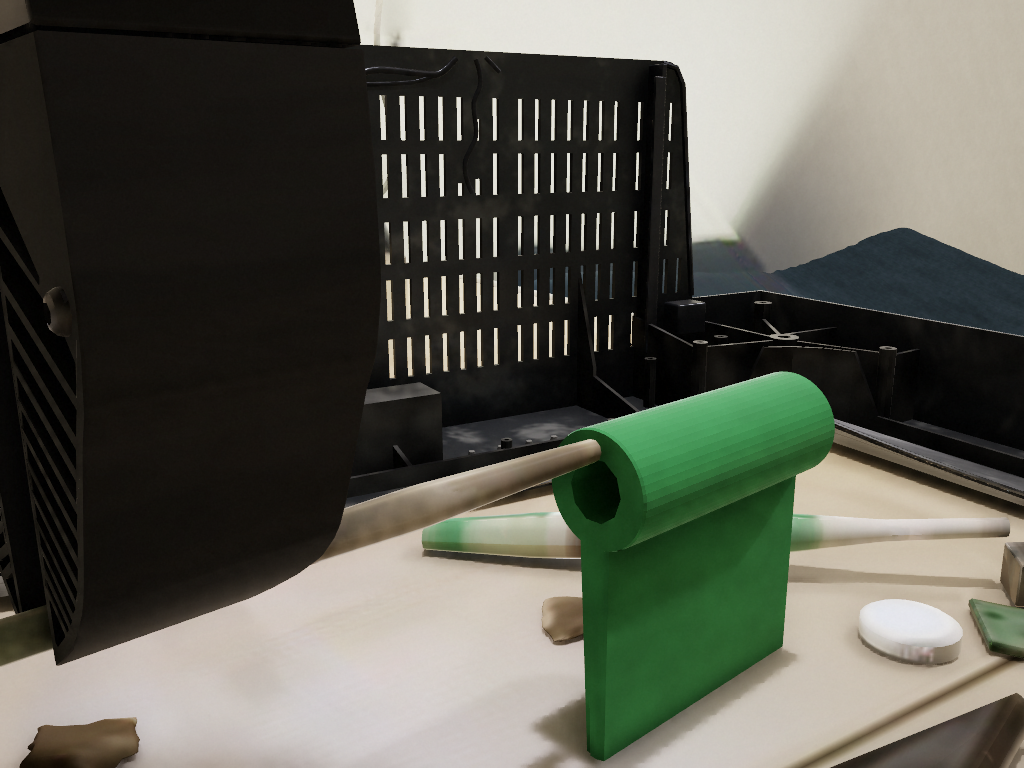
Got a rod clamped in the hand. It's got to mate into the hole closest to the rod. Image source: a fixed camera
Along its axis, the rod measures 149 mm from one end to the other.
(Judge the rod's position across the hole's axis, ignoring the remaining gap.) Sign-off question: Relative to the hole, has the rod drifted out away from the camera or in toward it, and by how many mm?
In toward the camera, 3.2 mm
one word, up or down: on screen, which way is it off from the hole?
up
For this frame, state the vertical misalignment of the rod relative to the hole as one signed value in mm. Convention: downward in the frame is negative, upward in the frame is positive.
+6.6 mm
